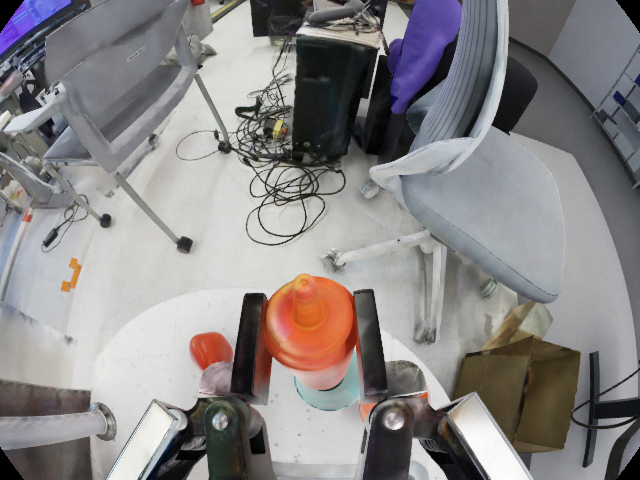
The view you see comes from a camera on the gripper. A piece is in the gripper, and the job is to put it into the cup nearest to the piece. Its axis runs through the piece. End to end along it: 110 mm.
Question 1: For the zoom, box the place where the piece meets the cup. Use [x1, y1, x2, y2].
[270, 270, 450, 450]
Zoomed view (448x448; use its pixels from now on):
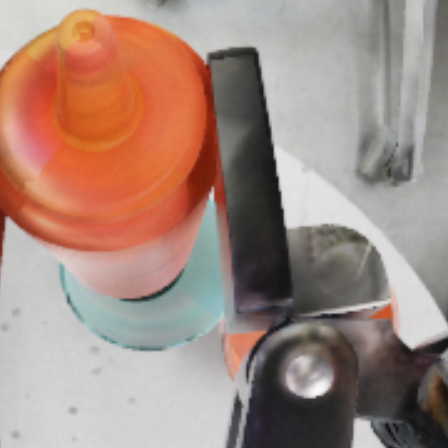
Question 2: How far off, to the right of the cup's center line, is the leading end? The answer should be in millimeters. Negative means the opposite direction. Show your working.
Leading end at (126, 234), cup at (152, 266)
Gap along the axis ≈ 5.6 mm
Pushed straight in, it lands at (125, 234)
Its miss has a component of 27.3 px to the left
Scale that way ≈ 3.8 px/mm
Offset = 27.3 / 3.8 = 7.2 mm
So: -7.2
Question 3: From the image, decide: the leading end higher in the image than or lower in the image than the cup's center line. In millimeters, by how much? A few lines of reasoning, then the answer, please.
Leading end at (126, 234), cup at (152, 266)
Gap along the axis ≈ 5.6 mm
Pushed straight in, it lands at (125, 234)
Its miss has a component of 32.2 px toward the top of the picture
Scale that way ≈ 3.66 px/mm
Offset = 32.2 / 3.66 = 8.8 mm
So: Higher, 8.8 mm
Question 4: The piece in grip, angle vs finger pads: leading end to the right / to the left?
Left
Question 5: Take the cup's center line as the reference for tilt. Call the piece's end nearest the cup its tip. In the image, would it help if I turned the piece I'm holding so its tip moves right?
No
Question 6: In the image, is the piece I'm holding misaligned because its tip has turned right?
Yes
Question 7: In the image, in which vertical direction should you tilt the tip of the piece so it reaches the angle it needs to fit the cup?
Up
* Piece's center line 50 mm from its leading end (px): (120, 206)
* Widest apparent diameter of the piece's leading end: 133 px
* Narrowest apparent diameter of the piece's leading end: 126 px
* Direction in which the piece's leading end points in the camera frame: [0.02, 0.55, 0.84]
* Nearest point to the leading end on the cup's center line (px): (154, 267)
